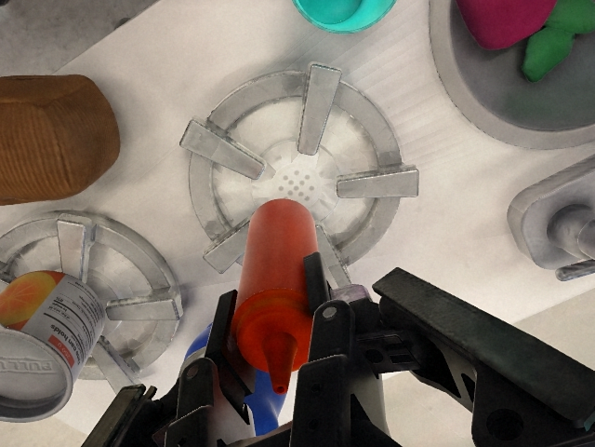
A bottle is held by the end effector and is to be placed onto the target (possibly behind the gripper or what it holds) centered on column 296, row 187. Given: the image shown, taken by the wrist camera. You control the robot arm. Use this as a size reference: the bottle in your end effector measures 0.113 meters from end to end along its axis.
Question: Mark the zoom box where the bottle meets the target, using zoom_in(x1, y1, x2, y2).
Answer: zoom_in(60, 60, 420, 420)
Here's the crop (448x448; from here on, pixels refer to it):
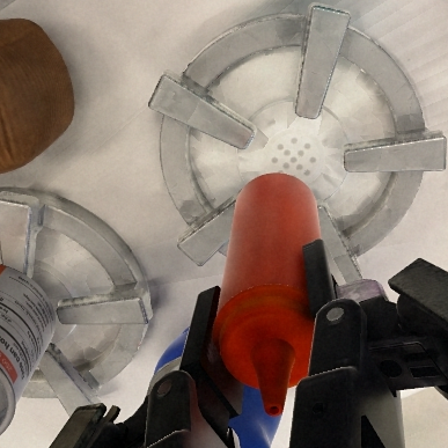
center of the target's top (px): (293, 159)
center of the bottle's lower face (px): (276, 209)
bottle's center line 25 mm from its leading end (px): (275, 237)
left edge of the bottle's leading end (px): (234, 210)
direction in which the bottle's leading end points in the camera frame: [-0.03, -0.42, 0.91]
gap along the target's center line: 34.2 mm
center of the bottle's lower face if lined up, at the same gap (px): (295, 184)
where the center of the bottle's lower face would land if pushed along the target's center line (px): (276, 181)
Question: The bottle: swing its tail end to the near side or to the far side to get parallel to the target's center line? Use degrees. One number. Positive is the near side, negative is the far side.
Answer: +2
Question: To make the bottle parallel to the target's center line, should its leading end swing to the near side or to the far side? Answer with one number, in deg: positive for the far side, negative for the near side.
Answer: +2
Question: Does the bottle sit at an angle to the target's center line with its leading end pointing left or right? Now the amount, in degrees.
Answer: 0°
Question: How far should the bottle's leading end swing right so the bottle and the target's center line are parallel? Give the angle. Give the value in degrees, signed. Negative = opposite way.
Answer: 0
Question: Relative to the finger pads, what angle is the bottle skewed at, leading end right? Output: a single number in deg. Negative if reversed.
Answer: 0
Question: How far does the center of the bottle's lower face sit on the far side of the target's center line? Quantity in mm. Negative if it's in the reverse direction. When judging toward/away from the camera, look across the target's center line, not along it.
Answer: +11.8
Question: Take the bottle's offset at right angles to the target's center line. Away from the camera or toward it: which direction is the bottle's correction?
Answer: Toward the camera.
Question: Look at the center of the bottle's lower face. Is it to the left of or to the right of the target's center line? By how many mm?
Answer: left, 8.3 mm
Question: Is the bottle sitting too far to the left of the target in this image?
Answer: Yes
